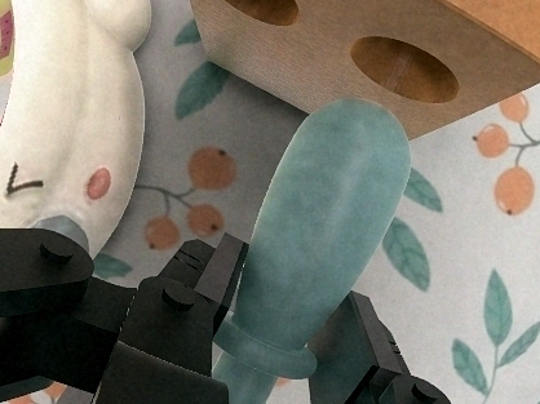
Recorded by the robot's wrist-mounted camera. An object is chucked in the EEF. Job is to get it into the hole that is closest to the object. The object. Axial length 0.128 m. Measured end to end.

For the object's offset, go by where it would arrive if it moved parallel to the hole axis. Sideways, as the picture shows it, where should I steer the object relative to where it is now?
Further right
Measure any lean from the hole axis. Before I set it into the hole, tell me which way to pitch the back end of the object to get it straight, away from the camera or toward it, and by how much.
Away from the camera by 4°
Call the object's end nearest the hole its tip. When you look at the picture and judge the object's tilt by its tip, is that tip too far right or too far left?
The tip is too far left.
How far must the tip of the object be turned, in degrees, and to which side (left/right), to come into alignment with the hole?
2 degrees, right
